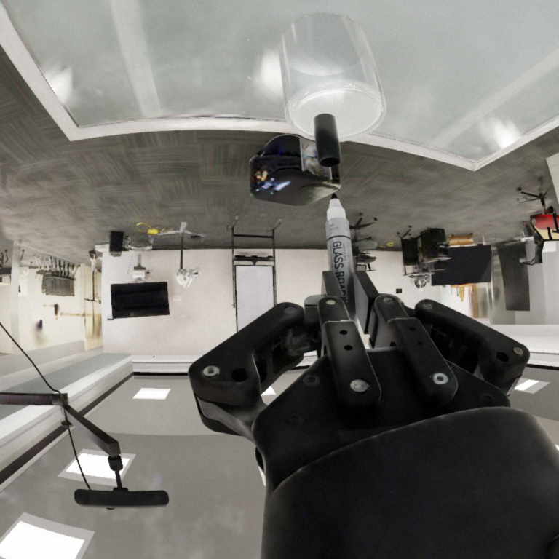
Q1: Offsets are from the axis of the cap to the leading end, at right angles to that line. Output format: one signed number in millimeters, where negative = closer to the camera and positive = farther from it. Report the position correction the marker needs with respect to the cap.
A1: -10
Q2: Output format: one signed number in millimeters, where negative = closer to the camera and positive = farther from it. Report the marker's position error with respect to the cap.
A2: 10
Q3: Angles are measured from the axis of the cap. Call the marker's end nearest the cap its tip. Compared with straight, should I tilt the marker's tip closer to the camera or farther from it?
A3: Closer to the camera.
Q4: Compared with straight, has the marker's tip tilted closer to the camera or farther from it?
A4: Farther from the camera.
